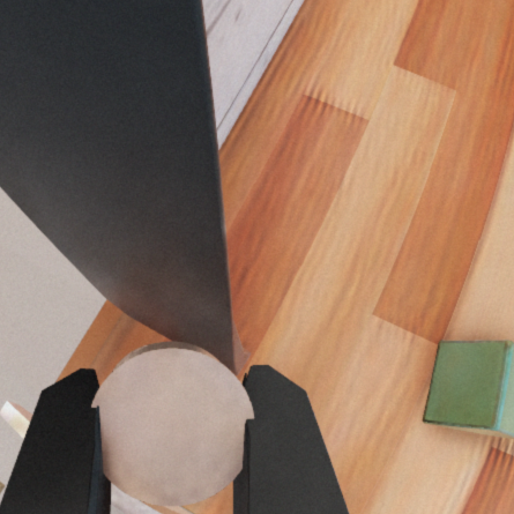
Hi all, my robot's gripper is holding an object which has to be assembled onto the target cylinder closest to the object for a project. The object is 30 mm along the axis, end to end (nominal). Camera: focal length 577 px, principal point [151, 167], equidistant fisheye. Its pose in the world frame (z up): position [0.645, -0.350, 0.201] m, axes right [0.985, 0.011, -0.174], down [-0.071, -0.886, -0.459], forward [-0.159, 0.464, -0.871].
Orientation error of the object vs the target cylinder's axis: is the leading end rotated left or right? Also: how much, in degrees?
Left, 8°

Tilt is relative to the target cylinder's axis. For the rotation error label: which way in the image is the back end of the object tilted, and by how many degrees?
Right, 8°

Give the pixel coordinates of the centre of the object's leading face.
[171, 404]

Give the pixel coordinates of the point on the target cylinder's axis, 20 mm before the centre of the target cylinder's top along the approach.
[146, 391]

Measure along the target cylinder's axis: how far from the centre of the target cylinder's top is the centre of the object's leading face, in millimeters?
Unclear from nearly end-on: roughly 3 to 18 mm. A look from the side would settle it.

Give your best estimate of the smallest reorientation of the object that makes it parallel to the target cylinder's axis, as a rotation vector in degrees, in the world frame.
[-13, -8, 0]

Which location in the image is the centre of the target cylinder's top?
[160, 398]

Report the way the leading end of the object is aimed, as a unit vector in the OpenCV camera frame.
[0.03, 0.26, 0.97]

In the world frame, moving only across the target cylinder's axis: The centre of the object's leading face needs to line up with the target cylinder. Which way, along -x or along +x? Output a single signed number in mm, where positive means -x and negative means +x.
5

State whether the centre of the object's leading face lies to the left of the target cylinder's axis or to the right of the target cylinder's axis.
Right

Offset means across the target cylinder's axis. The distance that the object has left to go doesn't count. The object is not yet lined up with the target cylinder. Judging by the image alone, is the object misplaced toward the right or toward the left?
Toward the right

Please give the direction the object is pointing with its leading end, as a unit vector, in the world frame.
[-0.14, 0.22, -0.97]

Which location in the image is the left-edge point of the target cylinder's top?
[103, 399]

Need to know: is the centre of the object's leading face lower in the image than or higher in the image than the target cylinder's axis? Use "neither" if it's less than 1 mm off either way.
Lower

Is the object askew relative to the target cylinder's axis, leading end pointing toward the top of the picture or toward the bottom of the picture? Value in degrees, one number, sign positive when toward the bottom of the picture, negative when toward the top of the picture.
-13

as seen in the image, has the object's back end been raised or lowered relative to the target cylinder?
it's been lowered.

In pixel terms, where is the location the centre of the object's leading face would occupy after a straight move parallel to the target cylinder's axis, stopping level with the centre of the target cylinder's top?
[180, 408]
